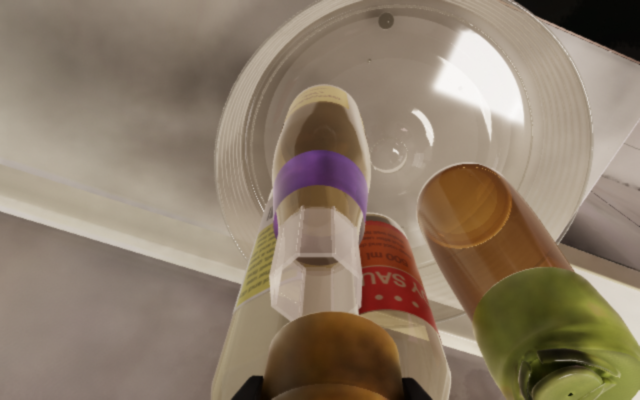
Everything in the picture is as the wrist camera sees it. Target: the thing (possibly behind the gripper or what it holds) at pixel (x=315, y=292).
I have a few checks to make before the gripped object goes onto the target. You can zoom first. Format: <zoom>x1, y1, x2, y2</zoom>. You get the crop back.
<zoom>230, 150, 480, 400</zoom>
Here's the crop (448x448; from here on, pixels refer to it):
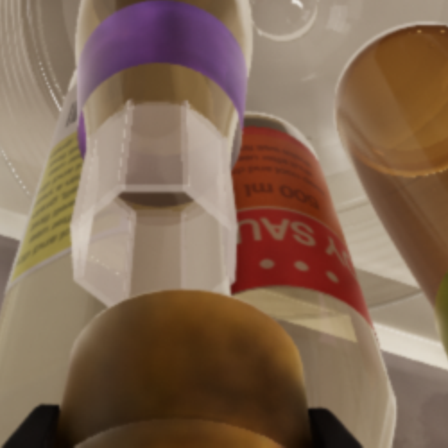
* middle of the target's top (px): (153, 254)
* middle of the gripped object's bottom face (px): (184, 370)
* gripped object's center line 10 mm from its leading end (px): (183, 431)
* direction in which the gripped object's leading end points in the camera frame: [0.04, -0.51, 0.86]
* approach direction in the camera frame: [0.02, -0.43, 0.90]
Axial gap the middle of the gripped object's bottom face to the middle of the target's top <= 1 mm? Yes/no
no
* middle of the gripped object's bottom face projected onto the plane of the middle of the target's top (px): (184, 294)
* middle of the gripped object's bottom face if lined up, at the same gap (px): (150, 326)
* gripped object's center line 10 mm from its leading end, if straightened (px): (185, 426)
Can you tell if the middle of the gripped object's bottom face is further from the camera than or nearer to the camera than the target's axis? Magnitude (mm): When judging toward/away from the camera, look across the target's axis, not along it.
8.1 mm further
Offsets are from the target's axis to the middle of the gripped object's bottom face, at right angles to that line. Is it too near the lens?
No
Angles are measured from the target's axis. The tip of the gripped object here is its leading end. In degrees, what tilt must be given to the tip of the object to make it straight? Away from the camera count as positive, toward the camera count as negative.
+5°
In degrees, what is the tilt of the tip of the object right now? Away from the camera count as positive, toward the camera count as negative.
-5°
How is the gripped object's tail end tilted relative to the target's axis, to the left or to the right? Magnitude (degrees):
1° left
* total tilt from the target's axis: 5°
